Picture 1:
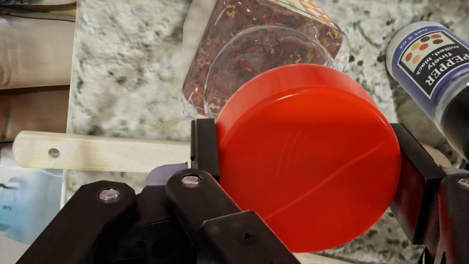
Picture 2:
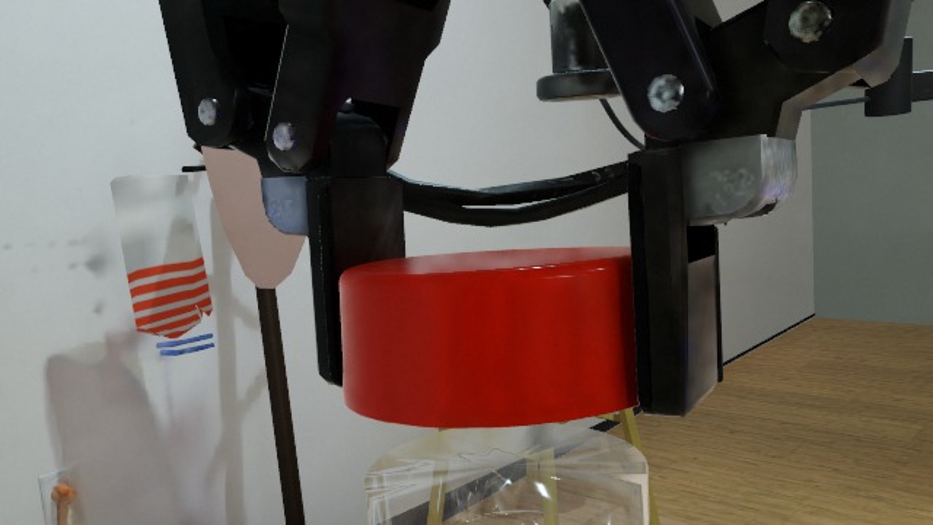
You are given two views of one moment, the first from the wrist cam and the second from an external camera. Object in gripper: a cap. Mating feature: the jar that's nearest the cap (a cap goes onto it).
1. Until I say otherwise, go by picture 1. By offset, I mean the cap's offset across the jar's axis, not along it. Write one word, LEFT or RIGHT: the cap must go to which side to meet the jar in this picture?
LEFT
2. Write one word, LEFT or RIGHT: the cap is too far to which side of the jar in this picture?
RIGHT
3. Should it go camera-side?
Yes.
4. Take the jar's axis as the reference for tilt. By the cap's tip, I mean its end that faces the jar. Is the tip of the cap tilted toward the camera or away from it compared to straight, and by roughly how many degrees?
Away from the camera, 4°
